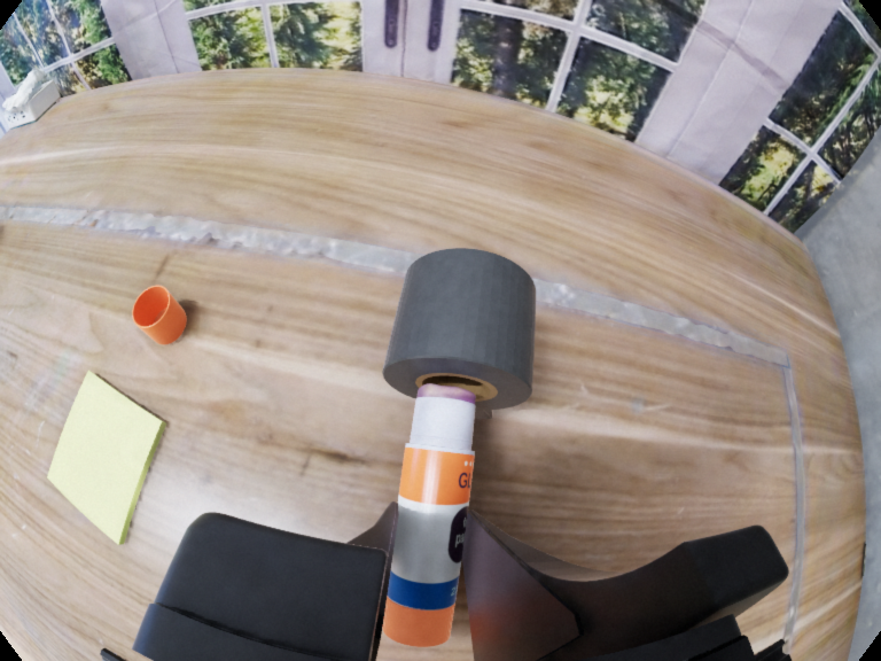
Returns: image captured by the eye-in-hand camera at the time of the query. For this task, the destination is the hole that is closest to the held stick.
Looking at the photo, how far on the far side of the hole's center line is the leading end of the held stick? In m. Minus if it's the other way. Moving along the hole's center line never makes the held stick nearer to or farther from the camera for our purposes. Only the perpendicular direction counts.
-0.0008

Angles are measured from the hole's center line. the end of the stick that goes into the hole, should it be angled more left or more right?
right

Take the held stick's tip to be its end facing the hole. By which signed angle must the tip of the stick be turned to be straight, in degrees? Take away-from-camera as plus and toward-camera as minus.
+8°

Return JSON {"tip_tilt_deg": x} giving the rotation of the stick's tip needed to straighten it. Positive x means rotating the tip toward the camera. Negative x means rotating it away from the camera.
{"tip_tilt_deg": -8}

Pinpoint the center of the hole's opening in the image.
(456, 388)

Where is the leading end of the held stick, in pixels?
(447, 388)

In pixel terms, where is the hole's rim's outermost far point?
(454, 398)

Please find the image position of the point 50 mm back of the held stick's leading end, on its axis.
(431, 511)

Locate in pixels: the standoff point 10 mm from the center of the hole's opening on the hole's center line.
(452, 411)

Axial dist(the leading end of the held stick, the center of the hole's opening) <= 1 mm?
yes

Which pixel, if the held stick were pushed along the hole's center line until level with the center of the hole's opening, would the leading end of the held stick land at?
(447, 386)

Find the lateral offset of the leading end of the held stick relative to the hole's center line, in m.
0.0038 m
